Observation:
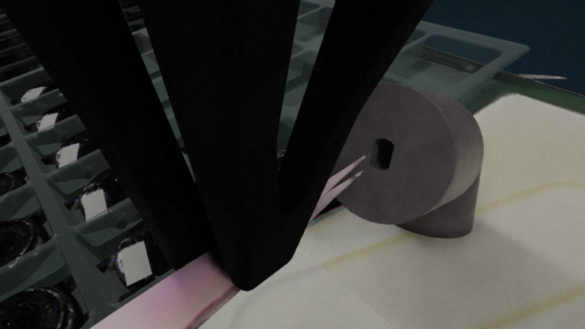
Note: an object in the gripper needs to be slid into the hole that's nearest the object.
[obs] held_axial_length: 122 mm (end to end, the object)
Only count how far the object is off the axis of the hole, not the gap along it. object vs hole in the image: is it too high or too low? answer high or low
low
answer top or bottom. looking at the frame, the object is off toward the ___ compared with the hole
bottom
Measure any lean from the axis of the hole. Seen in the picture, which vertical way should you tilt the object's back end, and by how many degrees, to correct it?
Up, 14°
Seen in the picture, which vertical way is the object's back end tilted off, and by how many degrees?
Down, 14°
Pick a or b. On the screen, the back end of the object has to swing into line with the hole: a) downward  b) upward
b
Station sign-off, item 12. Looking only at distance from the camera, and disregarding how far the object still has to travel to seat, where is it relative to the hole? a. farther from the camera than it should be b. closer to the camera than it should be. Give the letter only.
a
